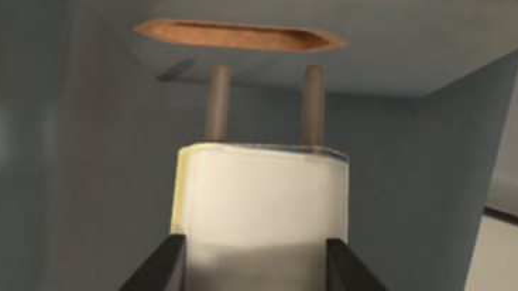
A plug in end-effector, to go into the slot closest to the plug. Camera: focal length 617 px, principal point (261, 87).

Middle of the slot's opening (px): (240, 37)
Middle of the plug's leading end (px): (267, 65)
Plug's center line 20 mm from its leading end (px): (262, 158)
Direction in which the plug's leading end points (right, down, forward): [0.06, -0.94, 0.33]
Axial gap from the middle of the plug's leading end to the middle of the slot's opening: 0.60 cm
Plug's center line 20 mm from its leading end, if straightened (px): (261, 160)

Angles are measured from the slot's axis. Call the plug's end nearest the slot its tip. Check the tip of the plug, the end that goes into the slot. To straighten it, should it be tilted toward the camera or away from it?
Toward the camera

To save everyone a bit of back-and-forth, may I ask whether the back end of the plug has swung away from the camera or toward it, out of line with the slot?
Toward

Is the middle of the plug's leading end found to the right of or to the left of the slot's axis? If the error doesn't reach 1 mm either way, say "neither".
Right
